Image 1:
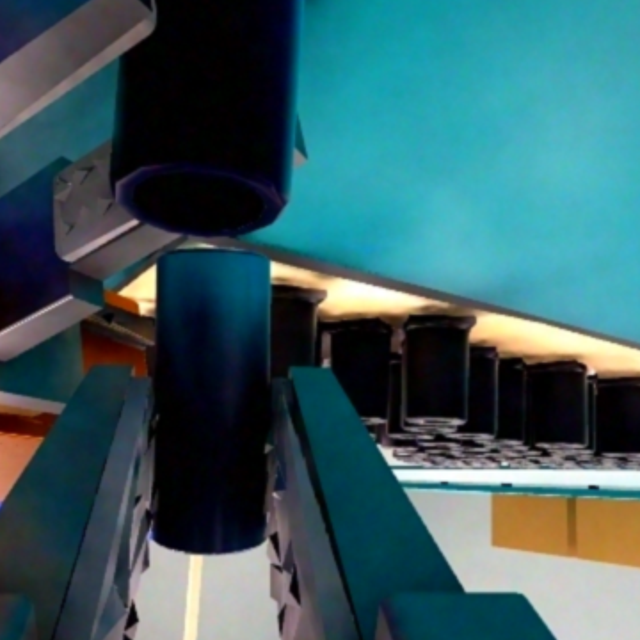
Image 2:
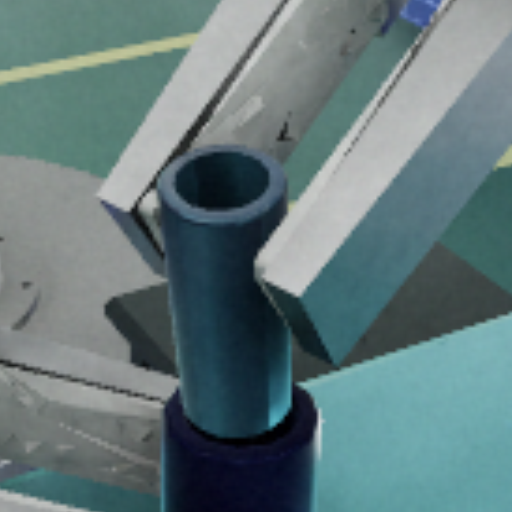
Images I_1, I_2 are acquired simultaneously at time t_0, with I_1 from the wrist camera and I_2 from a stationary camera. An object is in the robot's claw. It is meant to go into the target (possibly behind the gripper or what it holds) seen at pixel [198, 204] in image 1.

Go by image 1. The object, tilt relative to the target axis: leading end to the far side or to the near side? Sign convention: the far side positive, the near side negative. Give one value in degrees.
-10

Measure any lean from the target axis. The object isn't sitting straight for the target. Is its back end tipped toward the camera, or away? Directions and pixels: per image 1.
Away

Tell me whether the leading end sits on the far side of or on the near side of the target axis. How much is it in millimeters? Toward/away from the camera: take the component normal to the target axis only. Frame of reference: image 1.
far side, 3.3 mm

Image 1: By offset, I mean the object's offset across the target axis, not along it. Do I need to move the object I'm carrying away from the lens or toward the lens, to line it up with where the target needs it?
I need to move it toward the lens.

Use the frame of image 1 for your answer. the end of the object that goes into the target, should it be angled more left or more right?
right
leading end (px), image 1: (213, 257)
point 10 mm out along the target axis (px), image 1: (190, 295)
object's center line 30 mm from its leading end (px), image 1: (209, 531)
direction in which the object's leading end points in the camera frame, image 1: [0.01, -1.00, 0.00]
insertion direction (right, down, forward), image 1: [0.07, -0.98, 0.18]
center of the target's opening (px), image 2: (241, 409)
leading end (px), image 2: (237, 399)
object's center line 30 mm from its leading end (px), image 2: (222, 188)
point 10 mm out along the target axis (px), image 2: (242, 341)
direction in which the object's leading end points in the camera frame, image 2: [0.06, 0.65, 0.76]
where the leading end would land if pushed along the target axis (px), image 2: (236, 429)
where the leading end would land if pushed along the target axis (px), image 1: (216, 219)

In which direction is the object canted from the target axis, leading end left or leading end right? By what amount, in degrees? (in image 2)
right, 3 degrees

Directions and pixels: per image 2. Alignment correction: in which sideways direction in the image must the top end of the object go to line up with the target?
Right

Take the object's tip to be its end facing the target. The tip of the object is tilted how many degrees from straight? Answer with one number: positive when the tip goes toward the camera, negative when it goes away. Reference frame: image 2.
-10°

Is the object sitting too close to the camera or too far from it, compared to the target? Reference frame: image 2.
Too close

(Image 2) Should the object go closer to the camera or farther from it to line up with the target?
Farther
